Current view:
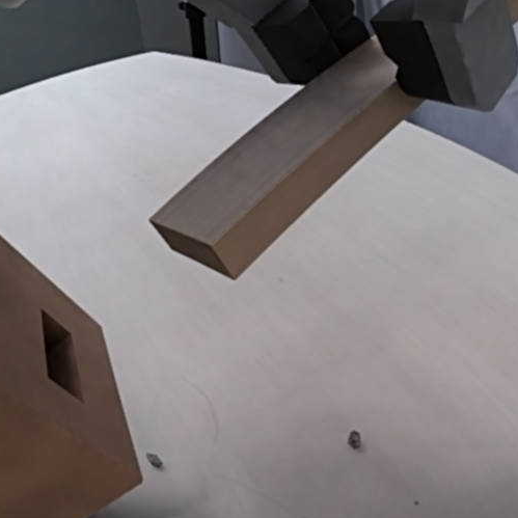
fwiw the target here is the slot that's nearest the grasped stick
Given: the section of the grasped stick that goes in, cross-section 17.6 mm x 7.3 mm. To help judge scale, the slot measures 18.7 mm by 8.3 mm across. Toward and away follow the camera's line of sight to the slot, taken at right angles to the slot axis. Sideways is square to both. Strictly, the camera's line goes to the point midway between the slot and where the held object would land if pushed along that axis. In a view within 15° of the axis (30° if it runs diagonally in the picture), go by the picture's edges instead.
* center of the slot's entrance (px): (60,353)
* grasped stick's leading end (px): (188,248)
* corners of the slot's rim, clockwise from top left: (40,307), (71,333), (84,404), (47,377)
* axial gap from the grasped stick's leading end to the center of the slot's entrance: 27.0 mm
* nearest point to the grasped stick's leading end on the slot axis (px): (193,253)
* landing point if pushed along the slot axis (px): (49,353)
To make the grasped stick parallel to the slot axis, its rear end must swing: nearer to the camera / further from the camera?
nearer
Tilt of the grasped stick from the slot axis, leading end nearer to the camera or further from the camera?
nearer
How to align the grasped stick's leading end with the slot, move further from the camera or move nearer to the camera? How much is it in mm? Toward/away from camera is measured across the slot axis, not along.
3.8 mm further
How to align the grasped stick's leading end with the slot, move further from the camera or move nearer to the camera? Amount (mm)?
3.8 mm further
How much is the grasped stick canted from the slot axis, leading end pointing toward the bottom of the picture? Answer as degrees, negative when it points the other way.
9
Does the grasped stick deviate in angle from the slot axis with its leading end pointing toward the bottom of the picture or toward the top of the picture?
down
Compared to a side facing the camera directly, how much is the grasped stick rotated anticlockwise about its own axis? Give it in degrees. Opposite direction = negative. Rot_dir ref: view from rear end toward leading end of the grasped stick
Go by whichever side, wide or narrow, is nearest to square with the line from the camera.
33
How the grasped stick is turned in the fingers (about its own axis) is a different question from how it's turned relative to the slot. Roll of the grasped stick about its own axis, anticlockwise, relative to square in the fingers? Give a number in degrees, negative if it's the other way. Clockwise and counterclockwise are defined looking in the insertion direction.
-1
